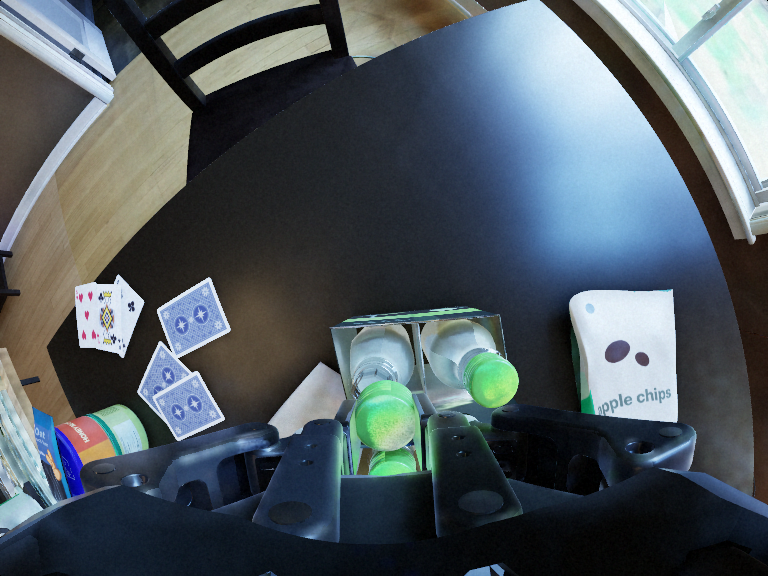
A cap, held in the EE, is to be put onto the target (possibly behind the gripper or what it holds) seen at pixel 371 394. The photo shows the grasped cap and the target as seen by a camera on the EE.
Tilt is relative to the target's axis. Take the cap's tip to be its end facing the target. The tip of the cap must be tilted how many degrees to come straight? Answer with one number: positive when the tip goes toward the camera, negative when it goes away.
-3°

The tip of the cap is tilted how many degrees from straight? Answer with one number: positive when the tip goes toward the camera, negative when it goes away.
+3°
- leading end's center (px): (386, 407)
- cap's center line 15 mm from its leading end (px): (385, 422)
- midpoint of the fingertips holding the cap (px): (385, 420)
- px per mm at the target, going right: 2.1
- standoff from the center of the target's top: 16 mm
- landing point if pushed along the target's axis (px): (387, 396)
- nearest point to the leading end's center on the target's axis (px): (369, 405)
